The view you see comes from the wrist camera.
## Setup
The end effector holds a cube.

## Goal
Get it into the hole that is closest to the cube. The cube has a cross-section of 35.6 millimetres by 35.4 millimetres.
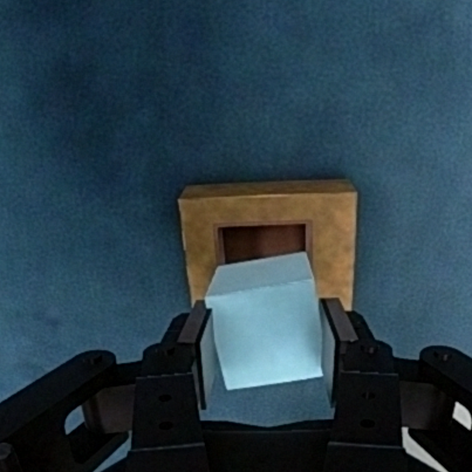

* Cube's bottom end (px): [268, 300]
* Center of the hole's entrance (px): [264, 266]
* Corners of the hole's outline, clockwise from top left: [217, 227], [308, 223], [308, 302], [224, 304]
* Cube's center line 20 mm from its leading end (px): [268, 319]
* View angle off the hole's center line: 27°
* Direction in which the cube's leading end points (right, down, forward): [0.03, -0.26, 0.97]
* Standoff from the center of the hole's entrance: 14.6 mm
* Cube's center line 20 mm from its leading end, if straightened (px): [269, 328]
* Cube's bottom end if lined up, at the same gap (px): [264, 282]
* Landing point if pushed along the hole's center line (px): [268, 282]
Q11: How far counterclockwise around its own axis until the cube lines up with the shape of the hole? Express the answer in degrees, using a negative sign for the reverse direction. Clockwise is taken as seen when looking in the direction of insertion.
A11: -8
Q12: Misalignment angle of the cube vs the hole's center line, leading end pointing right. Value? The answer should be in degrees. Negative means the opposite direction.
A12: 1
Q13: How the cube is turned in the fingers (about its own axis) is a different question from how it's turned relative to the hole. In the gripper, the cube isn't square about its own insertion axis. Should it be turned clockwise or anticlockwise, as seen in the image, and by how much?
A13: clockwise, 9°
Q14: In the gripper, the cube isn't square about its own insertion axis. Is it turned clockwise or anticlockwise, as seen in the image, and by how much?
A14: anticlockwise, 9°
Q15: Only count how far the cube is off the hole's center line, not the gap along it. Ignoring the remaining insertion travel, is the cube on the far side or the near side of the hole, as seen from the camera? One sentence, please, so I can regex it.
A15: It is on the far side.
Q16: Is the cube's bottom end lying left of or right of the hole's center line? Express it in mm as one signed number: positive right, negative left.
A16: 1.8
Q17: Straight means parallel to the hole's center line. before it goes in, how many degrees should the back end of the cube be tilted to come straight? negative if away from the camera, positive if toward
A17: -11°
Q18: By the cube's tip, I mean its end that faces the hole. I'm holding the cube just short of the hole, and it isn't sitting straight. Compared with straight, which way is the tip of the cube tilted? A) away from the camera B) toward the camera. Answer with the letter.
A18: A
